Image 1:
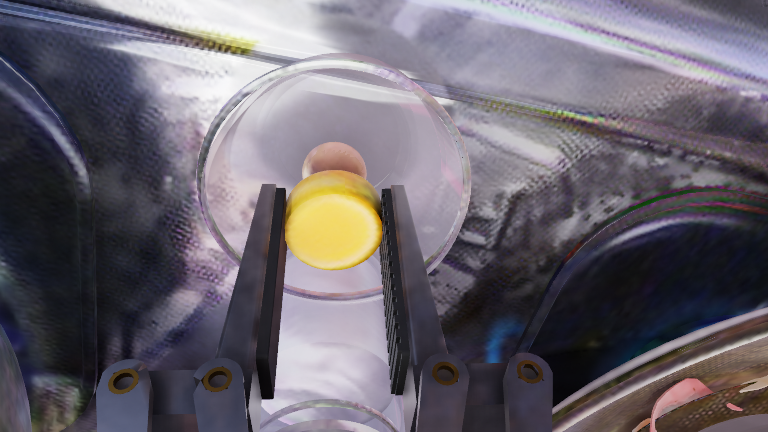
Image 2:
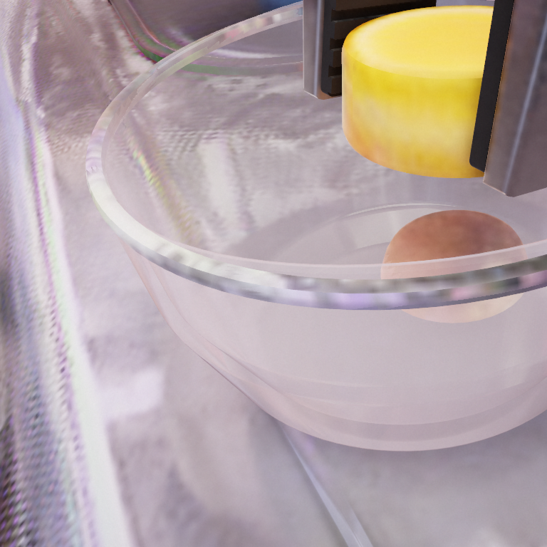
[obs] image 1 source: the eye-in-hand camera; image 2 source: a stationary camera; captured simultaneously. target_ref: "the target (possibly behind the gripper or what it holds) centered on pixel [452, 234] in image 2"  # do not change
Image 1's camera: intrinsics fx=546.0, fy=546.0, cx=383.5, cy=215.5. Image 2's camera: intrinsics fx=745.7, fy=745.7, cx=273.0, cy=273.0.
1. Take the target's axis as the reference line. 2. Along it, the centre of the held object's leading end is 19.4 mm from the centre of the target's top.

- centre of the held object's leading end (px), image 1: [334, 208]
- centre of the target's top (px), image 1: [334, 182]
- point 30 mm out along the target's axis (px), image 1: [333, 226]
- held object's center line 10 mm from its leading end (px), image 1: [333, 226]
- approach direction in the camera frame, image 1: [-0.06, -0.52, 0.85]
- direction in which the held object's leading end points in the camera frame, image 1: [-0.06, -0.58, 0.81]
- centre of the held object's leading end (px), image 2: [450, 130]
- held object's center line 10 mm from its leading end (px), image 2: [454, 65]
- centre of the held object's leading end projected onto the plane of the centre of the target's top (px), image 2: [451, 234]
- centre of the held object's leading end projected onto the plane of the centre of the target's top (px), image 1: [334, 181]
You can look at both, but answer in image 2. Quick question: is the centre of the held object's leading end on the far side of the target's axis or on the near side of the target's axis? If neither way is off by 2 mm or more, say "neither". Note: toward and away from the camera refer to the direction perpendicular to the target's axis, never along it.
neither
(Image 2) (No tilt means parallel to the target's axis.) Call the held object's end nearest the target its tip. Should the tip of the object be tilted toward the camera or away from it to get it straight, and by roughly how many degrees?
Away from the camera, 3°
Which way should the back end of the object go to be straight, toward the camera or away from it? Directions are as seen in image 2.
Toward the camera, by 3°.
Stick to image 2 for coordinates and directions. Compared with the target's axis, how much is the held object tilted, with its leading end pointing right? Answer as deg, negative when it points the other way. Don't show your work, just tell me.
-3
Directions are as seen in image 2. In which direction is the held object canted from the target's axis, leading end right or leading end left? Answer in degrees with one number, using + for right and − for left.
-3
